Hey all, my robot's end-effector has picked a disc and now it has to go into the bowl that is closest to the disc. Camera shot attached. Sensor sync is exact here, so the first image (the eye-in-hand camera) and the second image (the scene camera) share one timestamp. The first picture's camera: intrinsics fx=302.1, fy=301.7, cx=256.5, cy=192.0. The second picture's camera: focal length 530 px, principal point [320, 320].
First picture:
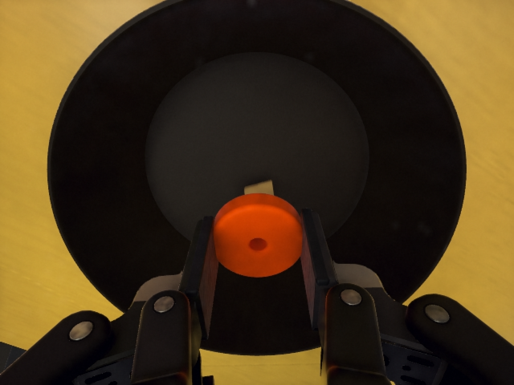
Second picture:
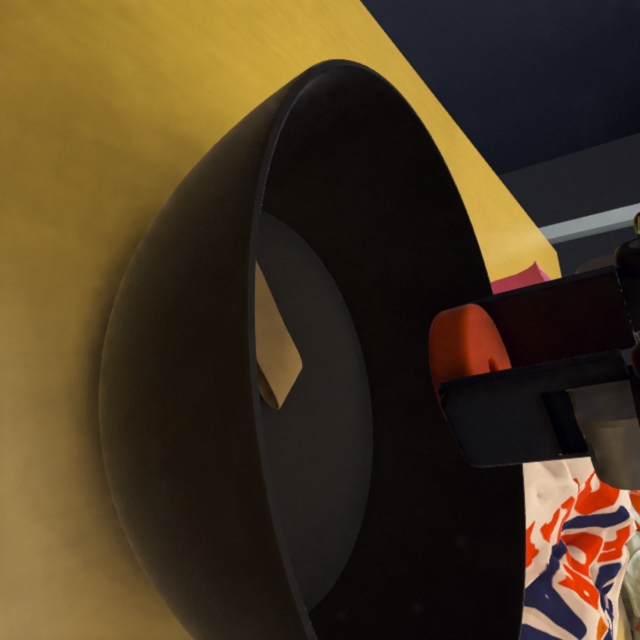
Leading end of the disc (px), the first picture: [257, 229]
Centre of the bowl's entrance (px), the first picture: [256, 224]
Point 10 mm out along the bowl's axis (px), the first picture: [256, 238]
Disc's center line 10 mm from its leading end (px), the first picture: [257, 245]
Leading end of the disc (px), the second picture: [457, 378]
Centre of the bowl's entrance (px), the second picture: [447, 380]
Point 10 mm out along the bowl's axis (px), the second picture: [484, 375]
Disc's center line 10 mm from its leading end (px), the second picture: [493, 370]
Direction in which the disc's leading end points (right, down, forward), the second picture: [-0.81, 0.26, 0.53]
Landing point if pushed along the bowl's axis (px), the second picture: [446, 379]
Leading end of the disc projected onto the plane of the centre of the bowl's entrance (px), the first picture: [257, 225]

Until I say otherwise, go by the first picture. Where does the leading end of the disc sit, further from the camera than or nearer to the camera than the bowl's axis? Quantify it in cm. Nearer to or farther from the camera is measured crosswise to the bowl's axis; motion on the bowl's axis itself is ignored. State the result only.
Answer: 0.0 cm

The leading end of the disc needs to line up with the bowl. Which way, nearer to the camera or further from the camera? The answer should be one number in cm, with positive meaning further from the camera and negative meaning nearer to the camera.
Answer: 0.0

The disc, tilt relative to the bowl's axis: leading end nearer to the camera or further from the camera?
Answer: Nearer
